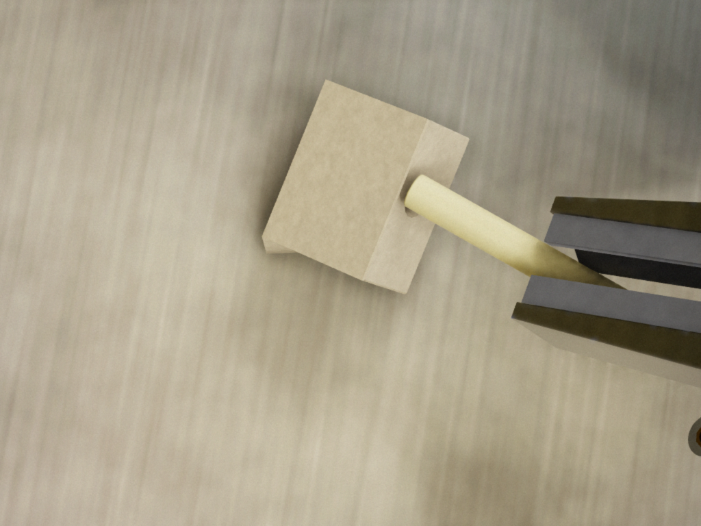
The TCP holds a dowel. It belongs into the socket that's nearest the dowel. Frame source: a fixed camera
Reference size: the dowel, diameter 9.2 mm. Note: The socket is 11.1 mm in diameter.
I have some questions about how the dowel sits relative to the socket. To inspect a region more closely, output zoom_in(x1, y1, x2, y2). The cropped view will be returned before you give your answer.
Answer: zoom_in(330, 80, 550, 300)
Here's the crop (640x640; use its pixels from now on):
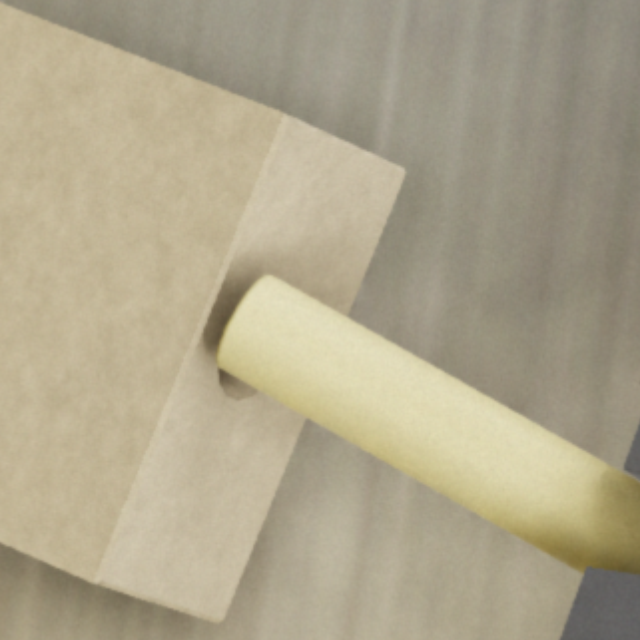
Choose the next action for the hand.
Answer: Swing the dowel's rear end 7 degrees toward the top of the picture and 18 degrees toward the viewer, pivoting on its leading end. Move the dowel 1.2 mm toward the bottom of the picture and 8.1 mm away from the viewer. Then push it straight in.
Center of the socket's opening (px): (256, 340)
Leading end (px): (241, 319)
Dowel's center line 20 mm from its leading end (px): (437, 429)
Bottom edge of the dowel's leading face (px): (215, 366)
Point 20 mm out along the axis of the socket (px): (439, 415)
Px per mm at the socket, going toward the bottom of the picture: 11.3
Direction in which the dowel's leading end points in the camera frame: [-0.84, -0.49, 0.23]
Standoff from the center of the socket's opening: 2.6 mm
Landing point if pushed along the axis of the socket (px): (218, 309)
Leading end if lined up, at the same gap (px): (279, 349)
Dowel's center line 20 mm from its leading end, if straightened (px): (426, 395)
